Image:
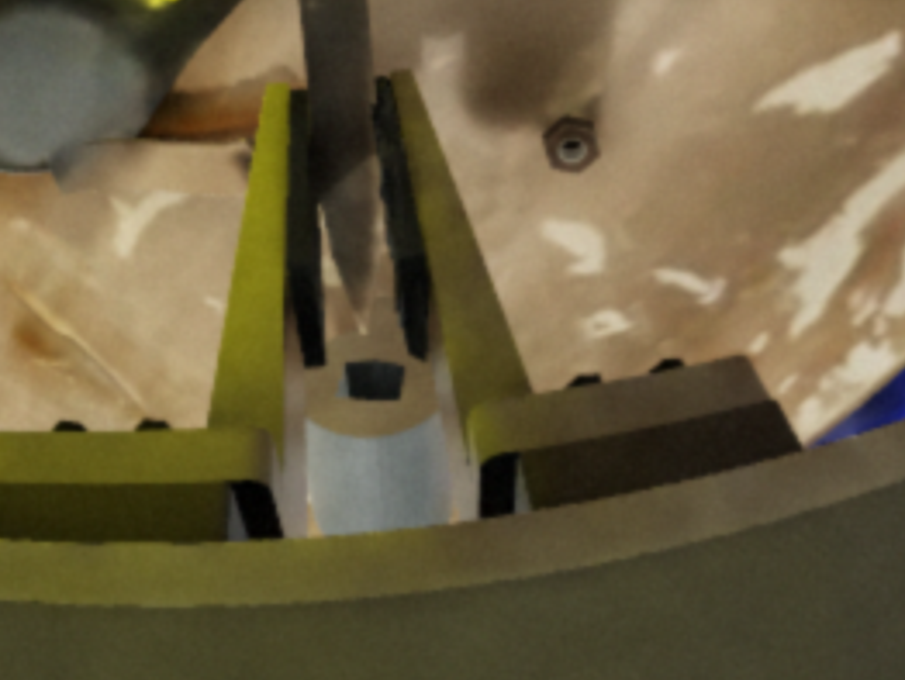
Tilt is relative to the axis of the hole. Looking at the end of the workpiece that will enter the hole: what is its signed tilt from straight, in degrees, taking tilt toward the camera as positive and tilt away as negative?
-16°

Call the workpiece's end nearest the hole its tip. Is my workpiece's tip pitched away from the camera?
Yes.

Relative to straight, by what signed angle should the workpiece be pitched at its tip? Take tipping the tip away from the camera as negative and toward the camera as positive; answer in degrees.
+16°

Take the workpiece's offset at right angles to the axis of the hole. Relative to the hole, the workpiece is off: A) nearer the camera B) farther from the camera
B

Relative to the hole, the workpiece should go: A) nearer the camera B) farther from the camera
A

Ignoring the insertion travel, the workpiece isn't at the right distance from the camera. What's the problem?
It's too far from the camera.
